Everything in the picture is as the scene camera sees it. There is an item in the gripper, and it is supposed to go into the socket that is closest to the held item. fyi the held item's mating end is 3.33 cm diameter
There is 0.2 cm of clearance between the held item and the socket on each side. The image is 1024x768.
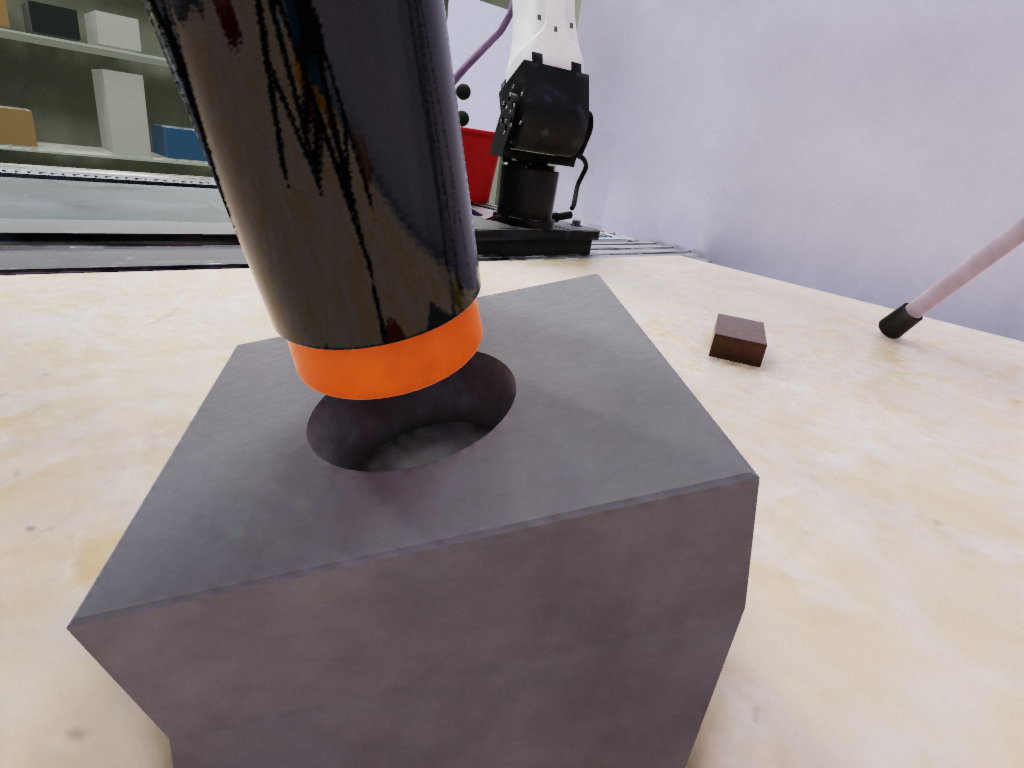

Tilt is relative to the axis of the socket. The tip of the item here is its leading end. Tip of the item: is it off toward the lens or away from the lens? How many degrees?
Away from the lens, 3°
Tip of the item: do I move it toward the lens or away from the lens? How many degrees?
Toward the lens, 3°
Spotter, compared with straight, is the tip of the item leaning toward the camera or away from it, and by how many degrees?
Away from the camera, 3°
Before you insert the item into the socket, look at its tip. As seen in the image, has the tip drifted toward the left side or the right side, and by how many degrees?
The left side, 2 degrees
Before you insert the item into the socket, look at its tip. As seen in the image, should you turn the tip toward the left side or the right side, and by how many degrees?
The right side, 2 degrees
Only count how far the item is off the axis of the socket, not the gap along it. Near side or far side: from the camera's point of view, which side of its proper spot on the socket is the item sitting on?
Far side
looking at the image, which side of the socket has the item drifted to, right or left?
left
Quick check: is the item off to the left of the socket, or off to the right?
It's off to the left.
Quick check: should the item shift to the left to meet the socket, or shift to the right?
It should shift to the right.
